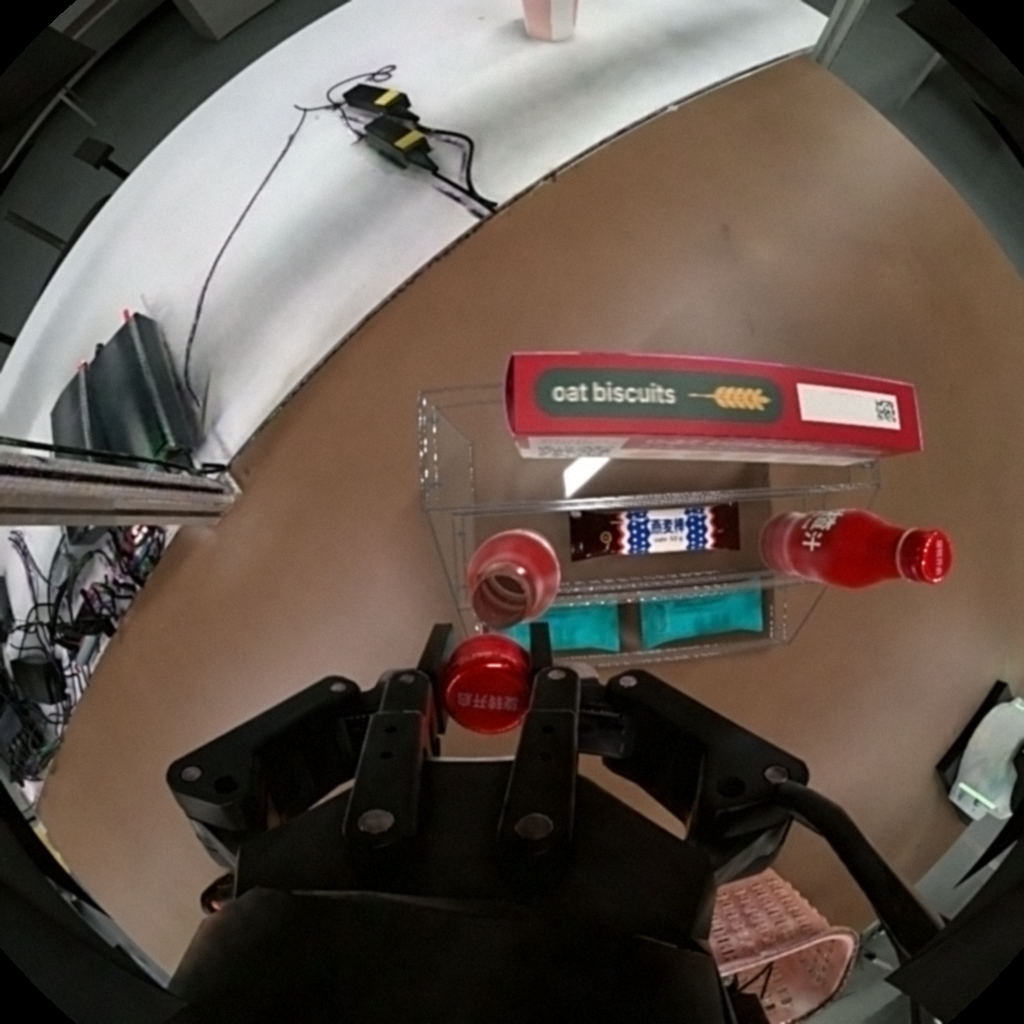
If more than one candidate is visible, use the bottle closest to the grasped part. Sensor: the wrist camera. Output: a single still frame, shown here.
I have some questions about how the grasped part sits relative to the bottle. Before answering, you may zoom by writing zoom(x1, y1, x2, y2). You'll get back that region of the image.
zoom(400, 550, 640, 790)
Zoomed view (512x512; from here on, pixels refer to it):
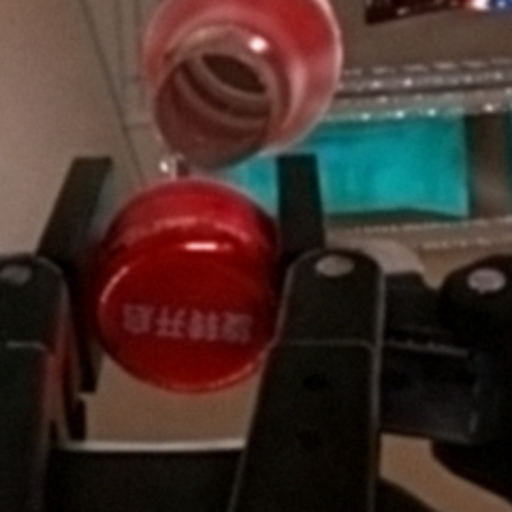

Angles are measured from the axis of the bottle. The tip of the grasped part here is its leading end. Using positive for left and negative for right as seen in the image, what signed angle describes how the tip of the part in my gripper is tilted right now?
5°

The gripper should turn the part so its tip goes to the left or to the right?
So the tip goes to the right.

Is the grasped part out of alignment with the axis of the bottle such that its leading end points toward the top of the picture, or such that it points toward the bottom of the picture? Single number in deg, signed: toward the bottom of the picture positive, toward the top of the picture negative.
-11

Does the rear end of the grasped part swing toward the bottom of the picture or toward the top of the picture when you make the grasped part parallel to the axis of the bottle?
up

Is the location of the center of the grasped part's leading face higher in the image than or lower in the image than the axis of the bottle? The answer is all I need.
lower

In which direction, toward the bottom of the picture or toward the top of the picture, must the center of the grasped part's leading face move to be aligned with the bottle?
up

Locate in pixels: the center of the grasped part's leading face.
(193, 256)

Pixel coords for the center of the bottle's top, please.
(212, 110)

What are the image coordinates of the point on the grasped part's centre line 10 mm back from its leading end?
(190, 289)

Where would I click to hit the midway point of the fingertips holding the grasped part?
(198, 214)

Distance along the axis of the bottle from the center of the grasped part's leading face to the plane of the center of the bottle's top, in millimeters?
Unclear when looking along the axis: about 33 to 53 mm. A look from the side would help.

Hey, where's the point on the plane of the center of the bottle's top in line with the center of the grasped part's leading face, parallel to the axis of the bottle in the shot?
(217, 196)

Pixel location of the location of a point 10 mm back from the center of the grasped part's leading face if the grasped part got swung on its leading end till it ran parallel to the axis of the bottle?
(185, 278)
